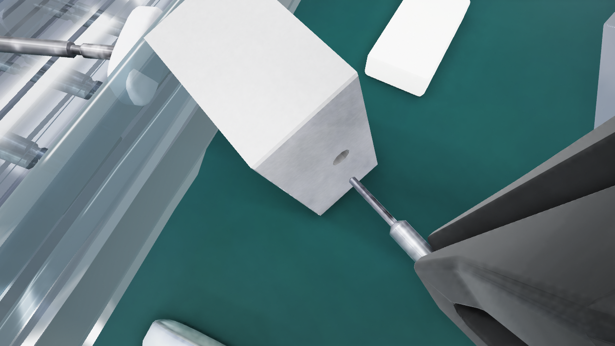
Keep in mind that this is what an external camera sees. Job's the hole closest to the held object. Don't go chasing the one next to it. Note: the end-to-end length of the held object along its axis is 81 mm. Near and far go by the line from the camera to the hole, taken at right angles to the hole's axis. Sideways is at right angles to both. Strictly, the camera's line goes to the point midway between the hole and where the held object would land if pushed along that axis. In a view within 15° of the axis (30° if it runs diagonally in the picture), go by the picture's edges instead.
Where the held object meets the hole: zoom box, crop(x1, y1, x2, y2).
crop(300, 120, 430, 250)
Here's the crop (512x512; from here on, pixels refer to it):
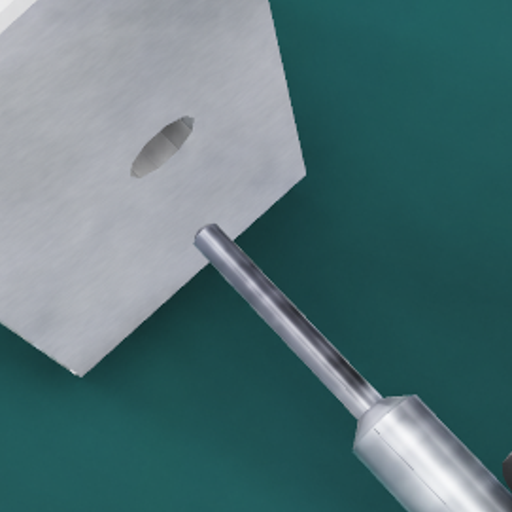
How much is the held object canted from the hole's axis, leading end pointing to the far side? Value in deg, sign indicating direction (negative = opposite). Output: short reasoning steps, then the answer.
If it were straight, the held object would be seen about 75° from end-on
It's seen about 74° from end-on
Its back end leans 75 - 74 = 1° to the near side, so its leading end points to the far side
Answer: 1
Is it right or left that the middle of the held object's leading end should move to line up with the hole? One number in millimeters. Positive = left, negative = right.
-2.2
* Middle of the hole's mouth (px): (162, 147)
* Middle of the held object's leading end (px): (201, 230)
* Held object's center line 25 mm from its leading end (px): (445, 488)
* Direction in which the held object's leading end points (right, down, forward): [-0.62, -0.69, 0.36]
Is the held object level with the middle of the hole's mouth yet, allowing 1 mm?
No
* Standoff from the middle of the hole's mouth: 6.5 mm
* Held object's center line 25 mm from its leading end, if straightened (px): (445, 489)
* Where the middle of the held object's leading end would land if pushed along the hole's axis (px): (144, 170)
